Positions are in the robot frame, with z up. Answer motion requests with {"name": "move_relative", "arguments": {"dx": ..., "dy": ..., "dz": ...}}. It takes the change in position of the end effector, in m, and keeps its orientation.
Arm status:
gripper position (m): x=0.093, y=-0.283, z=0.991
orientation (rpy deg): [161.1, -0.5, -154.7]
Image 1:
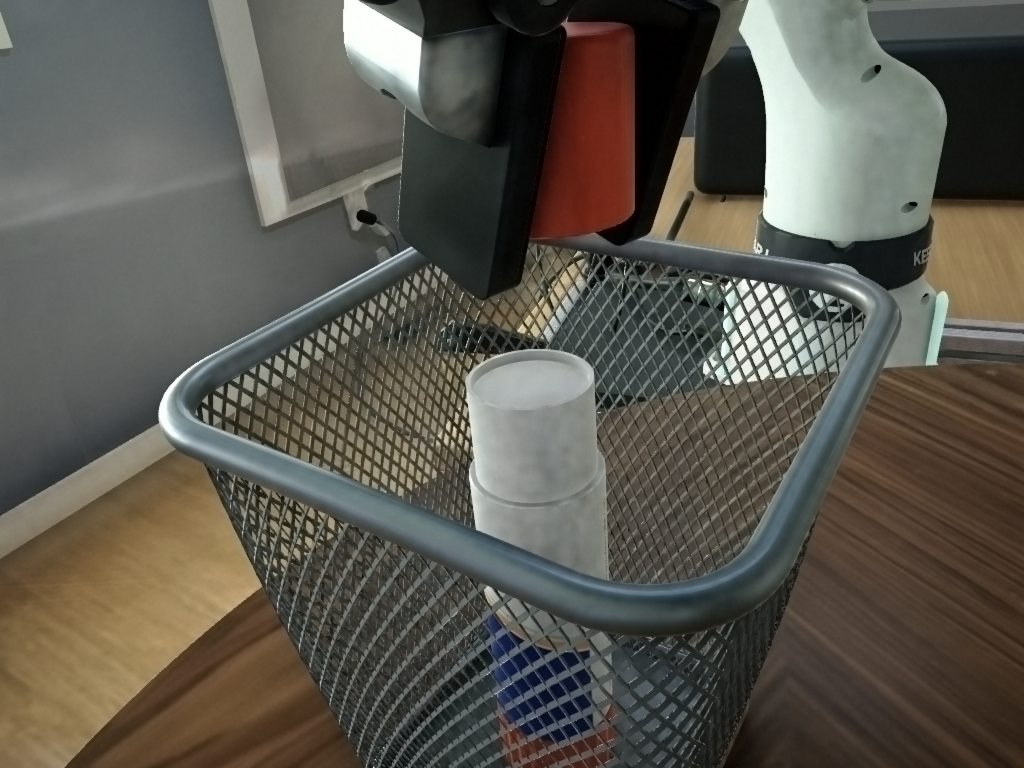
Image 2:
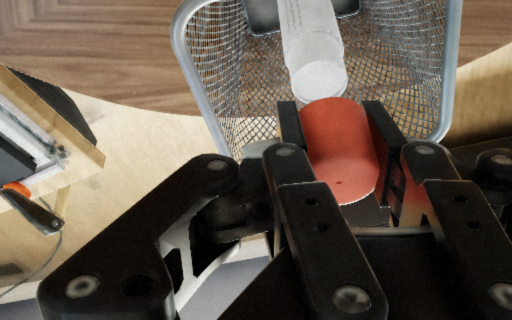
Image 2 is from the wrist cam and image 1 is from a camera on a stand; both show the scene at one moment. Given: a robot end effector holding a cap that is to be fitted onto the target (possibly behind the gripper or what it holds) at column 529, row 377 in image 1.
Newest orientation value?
[161.1, -0.5, -154.7]
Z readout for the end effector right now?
0.991 m
